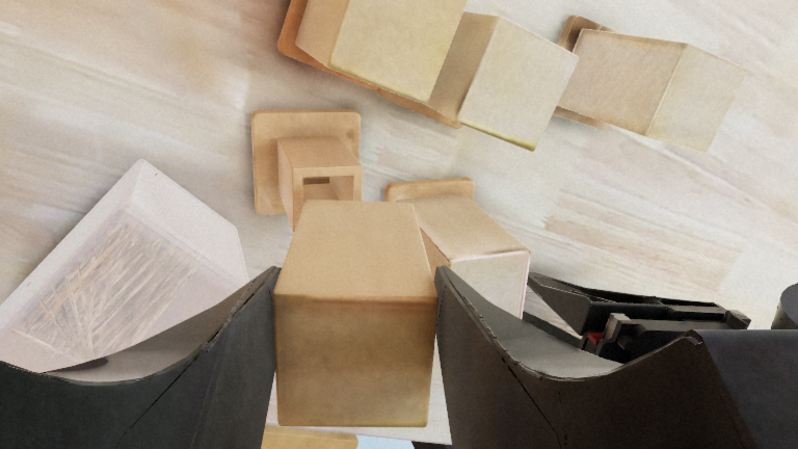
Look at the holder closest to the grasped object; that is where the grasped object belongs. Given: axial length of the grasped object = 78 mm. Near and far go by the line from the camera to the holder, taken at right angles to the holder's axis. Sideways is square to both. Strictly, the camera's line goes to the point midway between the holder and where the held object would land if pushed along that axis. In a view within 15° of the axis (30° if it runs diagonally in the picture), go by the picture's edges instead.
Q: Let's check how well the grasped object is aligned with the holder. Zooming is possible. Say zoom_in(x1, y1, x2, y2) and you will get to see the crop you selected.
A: zoom_in(220, 80, 570, 430)
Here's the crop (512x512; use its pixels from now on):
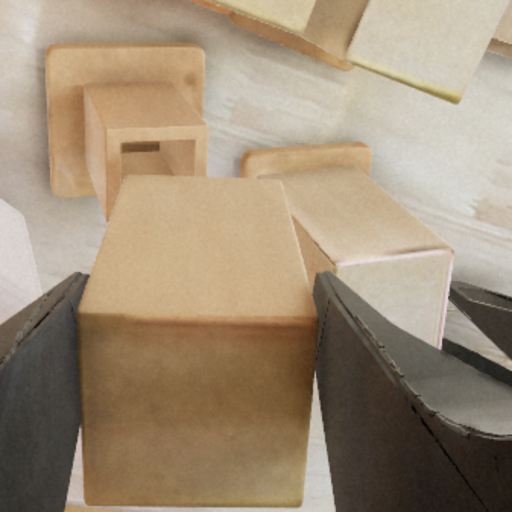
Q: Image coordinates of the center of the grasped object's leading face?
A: (202, 249)
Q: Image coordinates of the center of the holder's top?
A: (158, 175)
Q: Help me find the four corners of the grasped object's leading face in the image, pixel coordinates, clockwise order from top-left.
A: (124, 173), (282, 178), (273, 318), (125, 316)
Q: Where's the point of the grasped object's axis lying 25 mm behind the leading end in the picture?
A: (201, 289)
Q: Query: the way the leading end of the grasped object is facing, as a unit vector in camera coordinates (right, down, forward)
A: [-0.06, -0.35, 0.93]
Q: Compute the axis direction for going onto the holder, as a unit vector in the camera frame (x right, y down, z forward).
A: [-0.32, -0.40, 0.86]
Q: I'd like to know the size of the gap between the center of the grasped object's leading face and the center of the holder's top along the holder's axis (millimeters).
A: 30.7 mm
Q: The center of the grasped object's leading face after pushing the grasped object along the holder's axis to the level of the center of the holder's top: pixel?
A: (177, 205)
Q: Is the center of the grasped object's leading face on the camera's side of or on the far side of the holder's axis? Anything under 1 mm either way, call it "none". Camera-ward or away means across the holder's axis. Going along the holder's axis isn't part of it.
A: Far side
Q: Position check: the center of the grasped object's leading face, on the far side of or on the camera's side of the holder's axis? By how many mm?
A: Far side, 12.1 mm
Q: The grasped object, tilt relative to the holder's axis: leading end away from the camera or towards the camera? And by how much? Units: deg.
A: Away, 10.5 degrees
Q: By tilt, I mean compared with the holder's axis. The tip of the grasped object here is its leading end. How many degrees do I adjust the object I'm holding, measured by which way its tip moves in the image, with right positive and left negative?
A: -11.8°
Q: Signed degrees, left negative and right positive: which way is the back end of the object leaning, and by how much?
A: -11.8°
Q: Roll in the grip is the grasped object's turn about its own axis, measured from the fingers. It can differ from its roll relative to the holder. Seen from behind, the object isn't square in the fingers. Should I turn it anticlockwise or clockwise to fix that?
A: anticlockwise
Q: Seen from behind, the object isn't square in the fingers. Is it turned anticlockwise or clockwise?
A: clockwise
